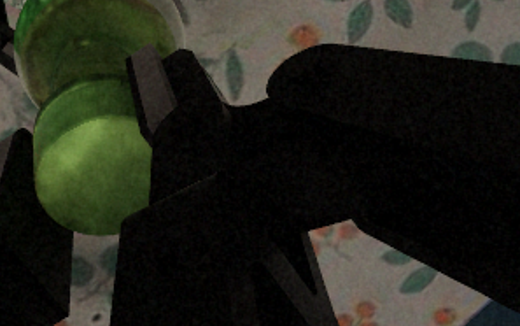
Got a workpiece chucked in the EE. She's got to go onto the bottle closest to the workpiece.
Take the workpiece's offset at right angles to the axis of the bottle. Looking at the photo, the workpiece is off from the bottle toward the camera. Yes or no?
Yes

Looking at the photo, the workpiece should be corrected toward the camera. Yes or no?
No

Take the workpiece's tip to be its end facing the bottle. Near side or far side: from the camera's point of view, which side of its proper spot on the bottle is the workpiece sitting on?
Near side

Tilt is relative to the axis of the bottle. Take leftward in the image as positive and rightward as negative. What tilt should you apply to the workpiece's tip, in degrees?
-7°

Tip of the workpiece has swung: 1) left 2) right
1

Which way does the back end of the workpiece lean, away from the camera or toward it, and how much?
Away from the camera, 10 degrees.
